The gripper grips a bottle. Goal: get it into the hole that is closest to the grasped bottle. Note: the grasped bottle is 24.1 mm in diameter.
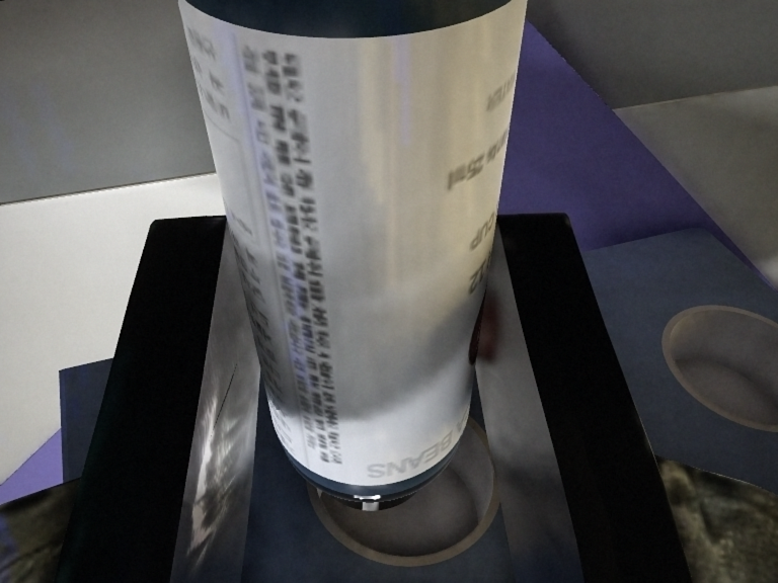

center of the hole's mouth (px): [404, 469]
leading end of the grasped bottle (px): [372, 455]
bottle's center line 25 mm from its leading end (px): [368, 334]
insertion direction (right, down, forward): [-0.06, 0.72, 0.69]
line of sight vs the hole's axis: 31°
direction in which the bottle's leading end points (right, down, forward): [0.00, 0.71, 0.71]
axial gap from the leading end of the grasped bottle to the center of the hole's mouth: 2.8 mm
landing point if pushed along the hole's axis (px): [371, 466]
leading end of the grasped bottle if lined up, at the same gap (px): [406, 458]
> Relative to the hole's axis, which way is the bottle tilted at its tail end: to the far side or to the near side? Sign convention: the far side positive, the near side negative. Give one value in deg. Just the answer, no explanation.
-1
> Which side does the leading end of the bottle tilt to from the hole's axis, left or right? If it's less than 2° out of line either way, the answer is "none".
right
